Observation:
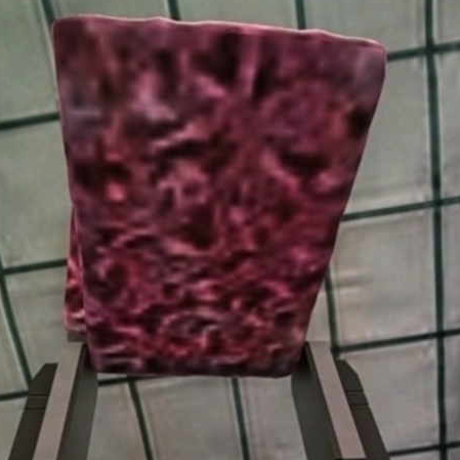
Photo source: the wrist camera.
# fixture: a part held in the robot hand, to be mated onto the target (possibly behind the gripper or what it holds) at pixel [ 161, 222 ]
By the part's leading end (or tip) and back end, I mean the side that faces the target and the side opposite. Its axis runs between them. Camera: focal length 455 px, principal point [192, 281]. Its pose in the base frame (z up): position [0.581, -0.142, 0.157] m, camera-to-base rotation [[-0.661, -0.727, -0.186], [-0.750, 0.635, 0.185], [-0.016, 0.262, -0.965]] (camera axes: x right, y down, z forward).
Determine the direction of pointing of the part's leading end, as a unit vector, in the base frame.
[0.34, -0.25, -0.91]
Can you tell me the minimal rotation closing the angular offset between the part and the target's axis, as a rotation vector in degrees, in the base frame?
[15, 20, 0]
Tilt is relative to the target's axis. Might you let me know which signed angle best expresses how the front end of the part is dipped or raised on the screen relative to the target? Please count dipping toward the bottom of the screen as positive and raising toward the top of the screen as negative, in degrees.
-24.5°
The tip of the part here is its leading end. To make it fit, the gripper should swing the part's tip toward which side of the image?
Right
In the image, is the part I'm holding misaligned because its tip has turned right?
No
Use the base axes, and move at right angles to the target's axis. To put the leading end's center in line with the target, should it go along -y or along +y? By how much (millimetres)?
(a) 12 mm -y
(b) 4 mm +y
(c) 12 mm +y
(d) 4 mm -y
c
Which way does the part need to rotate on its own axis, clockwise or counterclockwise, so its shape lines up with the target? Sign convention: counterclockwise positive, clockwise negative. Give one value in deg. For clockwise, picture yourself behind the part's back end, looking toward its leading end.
-5.4
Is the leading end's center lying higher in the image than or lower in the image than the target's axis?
higher
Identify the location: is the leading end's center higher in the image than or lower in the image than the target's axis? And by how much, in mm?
2 mm higher
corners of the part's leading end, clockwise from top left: [52, 8], [394, 31], [290, 367], [93, 363]
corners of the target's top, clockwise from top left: [83, 58], [279, 91], [227, 360], [59, 335]
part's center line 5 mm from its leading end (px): [206, 252]
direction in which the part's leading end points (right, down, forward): [-0.02, -0.64, 0.77]
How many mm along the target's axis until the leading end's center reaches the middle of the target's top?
Can't tell exactly when looking along the axis: roughly 34 to 50 mm. A look from the side would help.
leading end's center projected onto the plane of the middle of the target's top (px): [204, 216]
